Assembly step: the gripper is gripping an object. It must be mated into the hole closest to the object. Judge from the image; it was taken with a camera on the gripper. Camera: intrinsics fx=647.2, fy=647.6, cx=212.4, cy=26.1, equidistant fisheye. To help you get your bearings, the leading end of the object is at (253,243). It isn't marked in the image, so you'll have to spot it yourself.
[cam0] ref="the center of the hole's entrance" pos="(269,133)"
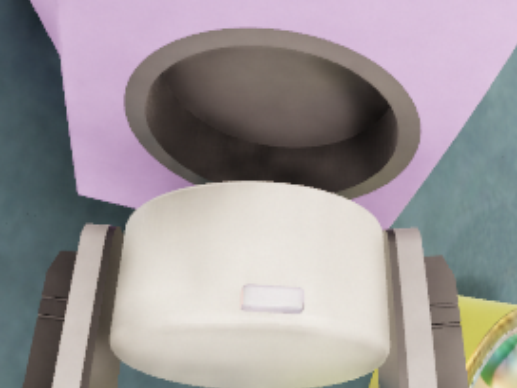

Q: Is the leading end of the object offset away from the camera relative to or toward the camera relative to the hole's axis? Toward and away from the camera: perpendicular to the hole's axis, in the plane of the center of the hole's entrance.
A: away
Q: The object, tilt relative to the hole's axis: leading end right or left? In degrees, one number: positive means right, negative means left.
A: -7
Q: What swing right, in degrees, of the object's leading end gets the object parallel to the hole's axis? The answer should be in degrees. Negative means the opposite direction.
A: 7
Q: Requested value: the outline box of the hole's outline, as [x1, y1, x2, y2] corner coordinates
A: [144, 45, 398, 197]
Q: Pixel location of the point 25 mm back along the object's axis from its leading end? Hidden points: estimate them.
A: (249,356)
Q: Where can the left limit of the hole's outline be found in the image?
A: (145,113)
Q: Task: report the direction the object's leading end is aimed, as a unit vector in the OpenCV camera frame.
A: [0.06, -0.72, 0.69]
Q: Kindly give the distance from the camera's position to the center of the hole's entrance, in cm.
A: 14.9 cm
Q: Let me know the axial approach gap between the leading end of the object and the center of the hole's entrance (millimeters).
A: 26.2 mm
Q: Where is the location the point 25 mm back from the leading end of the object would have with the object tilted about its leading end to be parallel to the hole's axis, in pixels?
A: (234,355)
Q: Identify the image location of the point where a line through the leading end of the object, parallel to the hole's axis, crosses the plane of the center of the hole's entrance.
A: (270,143)
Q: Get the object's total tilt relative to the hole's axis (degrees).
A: 7 degrees
